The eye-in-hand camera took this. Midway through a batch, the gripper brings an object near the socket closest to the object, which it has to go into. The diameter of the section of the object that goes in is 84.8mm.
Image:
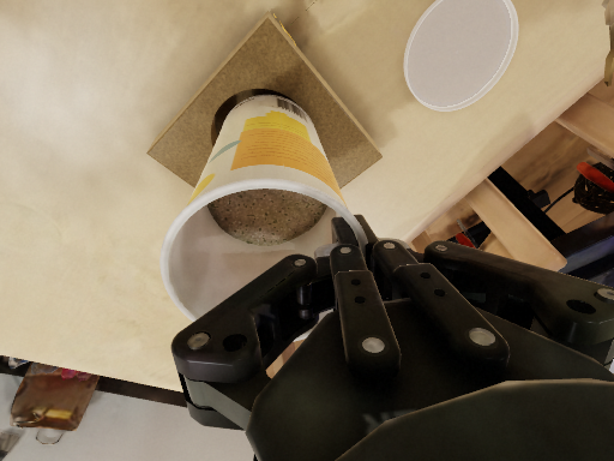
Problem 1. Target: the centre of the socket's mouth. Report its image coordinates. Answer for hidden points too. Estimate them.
(263, 141)
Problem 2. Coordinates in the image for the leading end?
(270, 146)
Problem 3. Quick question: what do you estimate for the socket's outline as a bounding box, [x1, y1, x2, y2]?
[211, 88, 313, 185]
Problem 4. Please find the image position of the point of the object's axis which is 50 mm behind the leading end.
(270, 167)
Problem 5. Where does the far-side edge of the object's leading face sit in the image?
(269, 190)
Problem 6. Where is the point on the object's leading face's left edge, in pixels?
(219, 143)
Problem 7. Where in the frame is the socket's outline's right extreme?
(314, 143)
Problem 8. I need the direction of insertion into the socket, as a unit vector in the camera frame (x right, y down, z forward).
[-0.09, -0.64, 0.76]
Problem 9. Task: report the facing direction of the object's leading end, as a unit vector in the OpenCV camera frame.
[-0.09, -0.53, 0.84]
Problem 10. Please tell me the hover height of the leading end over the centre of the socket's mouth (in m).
0.006 m
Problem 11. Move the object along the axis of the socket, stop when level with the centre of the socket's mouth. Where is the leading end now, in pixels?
(270, 143)
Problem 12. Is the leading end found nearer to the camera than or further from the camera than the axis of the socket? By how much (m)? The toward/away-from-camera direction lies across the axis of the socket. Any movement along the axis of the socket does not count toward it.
Further, 0.001 m
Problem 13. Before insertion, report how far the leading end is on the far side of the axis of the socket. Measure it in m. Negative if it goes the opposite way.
0.001
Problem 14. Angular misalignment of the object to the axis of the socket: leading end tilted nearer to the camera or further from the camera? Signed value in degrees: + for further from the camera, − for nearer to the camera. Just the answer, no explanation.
8
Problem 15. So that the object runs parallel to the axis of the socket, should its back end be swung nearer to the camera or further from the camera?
Further
